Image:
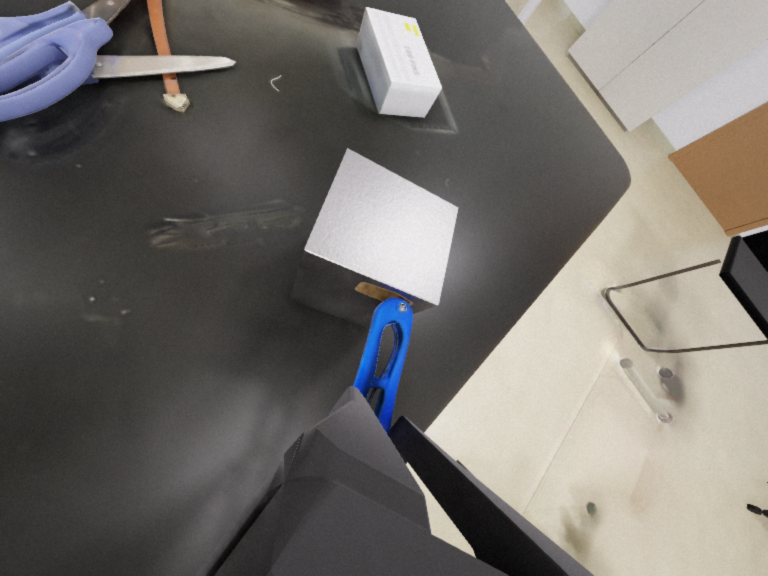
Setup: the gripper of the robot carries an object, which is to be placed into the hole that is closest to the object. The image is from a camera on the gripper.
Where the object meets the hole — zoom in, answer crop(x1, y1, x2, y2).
crop(310, 250, 470, 410)
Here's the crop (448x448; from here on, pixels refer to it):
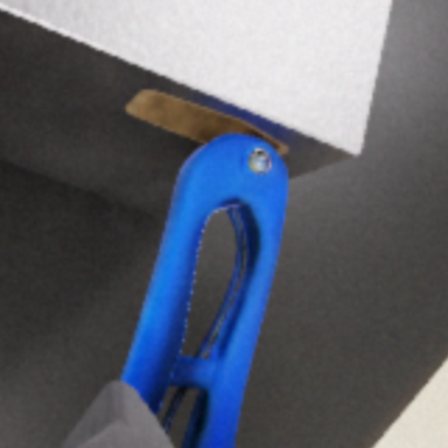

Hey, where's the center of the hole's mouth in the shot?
(209, 127)

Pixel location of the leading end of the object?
(247, 139)

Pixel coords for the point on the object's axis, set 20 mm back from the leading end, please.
(216, 257)

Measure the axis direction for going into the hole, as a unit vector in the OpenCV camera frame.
[0.26, -0.90, 0.36]

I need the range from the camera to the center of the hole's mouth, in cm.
13.2 cm

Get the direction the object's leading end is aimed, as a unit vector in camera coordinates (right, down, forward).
[0.26, -0.91, 0.34]

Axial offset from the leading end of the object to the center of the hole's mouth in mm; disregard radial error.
1 mm

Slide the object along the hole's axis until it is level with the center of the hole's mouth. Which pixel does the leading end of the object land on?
(249, 132)

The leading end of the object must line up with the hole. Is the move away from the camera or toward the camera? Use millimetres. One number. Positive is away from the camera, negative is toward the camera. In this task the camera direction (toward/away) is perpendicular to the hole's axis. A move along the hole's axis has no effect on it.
3

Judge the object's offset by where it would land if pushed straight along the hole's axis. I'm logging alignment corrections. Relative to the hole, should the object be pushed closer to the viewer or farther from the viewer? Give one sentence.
It should be pushed farther from the viewer.

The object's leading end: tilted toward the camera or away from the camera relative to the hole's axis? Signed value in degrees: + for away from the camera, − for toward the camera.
-1
